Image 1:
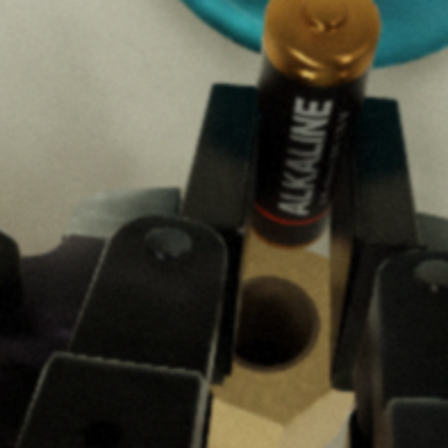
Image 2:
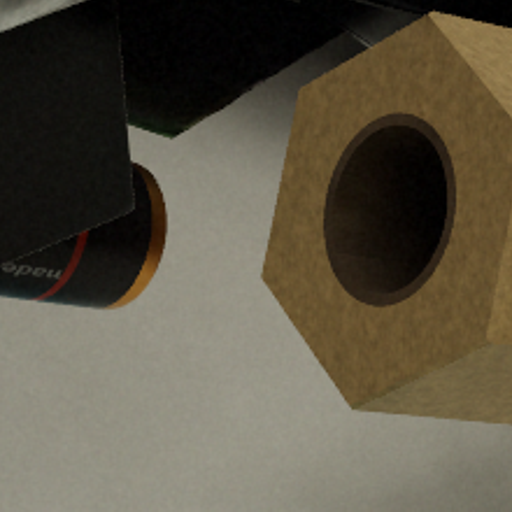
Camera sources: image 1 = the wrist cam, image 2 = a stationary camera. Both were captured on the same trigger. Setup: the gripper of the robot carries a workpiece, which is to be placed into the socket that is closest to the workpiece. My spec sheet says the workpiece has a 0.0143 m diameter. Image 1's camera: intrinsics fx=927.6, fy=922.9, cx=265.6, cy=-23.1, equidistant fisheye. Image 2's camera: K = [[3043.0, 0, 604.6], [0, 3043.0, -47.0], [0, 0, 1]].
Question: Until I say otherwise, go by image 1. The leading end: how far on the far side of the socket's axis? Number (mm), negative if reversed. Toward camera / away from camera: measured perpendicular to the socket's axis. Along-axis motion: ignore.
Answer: +7
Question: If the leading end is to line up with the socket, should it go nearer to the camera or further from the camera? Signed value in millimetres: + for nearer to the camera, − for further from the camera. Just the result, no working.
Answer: +7
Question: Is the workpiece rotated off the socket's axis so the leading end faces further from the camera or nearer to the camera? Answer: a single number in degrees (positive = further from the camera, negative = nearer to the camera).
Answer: 0
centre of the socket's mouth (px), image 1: x=267, y=323
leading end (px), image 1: x=288, y=213
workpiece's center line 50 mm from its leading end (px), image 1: x=324, y=7
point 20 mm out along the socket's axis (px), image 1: x=274, y=277
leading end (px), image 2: x=125, y=236
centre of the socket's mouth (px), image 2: x=388, y=209
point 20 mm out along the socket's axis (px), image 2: x=236, y=185
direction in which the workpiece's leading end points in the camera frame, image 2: [0.68, 0.19, 0.71]
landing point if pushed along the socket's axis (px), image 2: x=360, y=268
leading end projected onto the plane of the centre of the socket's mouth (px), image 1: x=275, y=290
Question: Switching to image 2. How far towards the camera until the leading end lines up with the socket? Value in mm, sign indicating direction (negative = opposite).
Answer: +3
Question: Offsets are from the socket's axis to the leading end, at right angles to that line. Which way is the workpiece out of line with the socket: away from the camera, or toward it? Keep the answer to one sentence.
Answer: It is out of line away from the camera.
